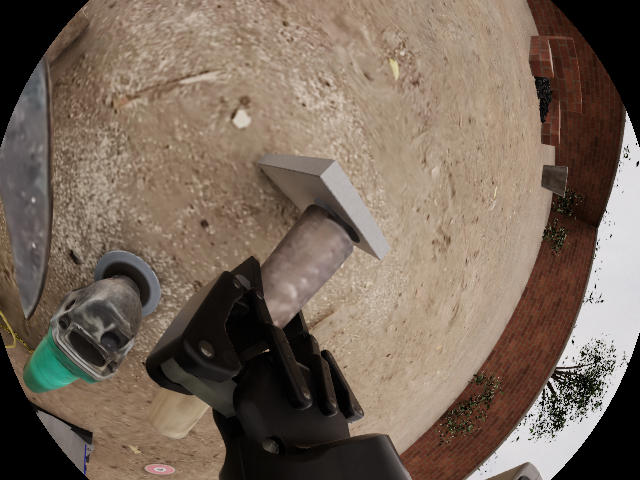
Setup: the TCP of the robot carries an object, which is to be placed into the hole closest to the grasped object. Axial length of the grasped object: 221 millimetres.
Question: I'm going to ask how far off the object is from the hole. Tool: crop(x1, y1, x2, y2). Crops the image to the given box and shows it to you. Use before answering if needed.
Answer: crop(250, 180, 410, 340)
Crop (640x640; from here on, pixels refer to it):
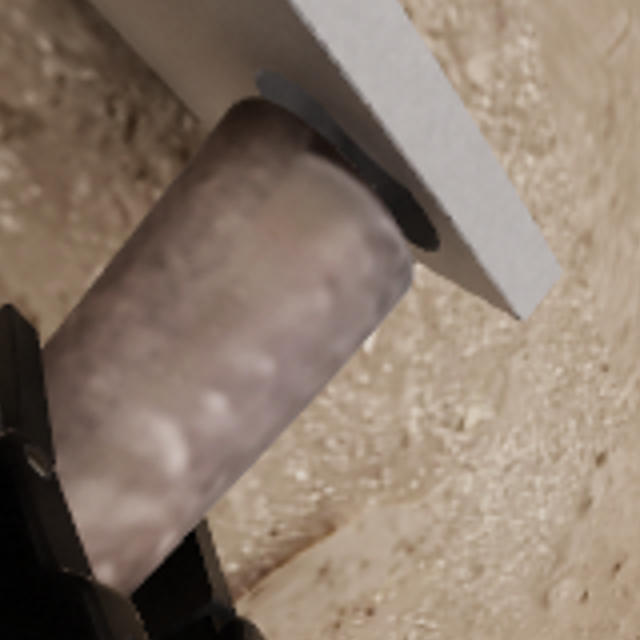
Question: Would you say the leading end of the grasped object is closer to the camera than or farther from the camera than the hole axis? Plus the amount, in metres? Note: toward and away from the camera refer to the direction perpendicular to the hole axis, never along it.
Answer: Hard to tell from this view: somewhere between 0.0170 m closer and 0.0010 m closer. A closer look or another angle would help.
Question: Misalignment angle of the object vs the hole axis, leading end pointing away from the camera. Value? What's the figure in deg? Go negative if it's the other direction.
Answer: +12
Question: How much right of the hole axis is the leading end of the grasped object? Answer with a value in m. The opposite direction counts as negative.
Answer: +0.0007
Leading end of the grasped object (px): (323, 198)
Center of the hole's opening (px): (347, 164)
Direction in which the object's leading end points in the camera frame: [0.61, -0.73, 0.31]
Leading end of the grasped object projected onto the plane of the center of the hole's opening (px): (352, 163)
